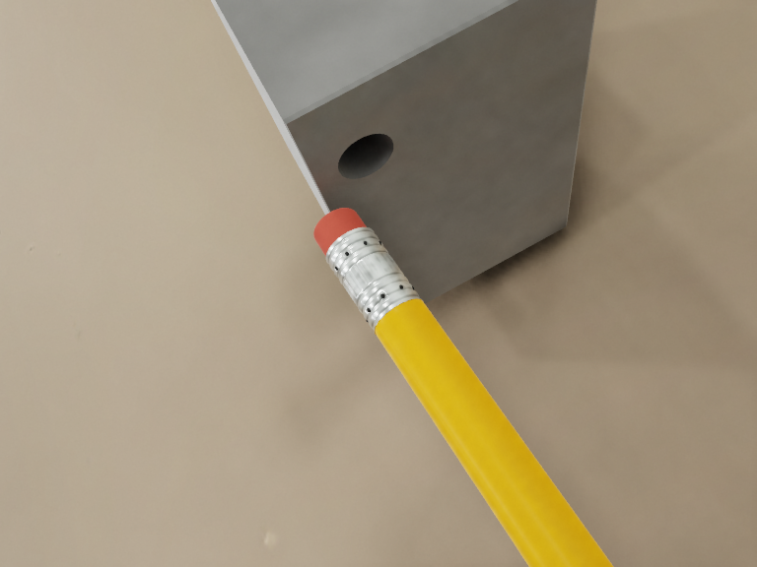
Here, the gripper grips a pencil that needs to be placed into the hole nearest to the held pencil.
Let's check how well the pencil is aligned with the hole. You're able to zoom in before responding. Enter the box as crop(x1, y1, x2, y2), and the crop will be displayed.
crop(130, 110, 540, 520)
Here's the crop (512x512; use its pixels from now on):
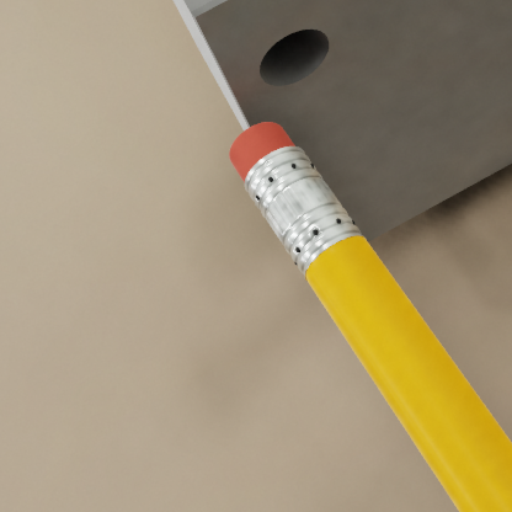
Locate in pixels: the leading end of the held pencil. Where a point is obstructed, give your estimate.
[253, 140]
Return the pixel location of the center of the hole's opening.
[294, 58]
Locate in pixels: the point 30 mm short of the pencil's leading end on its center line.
[411, 370]
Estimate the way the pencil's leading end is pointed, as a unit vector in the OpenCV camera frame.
[-0.51, -0.74, 0.43]
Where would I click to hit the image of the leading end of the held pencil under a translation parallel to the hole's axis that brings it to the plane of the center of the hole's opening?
[230, 98]
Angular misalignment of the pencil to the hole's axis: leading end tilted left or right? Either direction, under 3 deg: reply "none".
Left
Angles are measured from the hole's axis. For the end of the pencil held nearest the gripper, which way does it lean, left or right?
right
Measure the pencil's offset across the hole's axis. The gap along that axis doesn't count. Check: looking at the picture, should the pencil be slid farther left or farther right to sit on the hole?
Farther right
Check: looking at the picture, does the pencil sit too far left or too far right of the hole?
Too far left
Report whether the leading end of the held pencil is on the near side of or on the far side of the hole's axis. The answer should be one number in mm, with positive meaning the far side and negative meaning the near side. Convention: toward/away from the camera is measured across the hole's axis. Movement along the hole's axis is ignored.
0.3
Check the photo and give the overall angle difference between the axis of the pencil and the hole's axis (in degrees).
5 deg
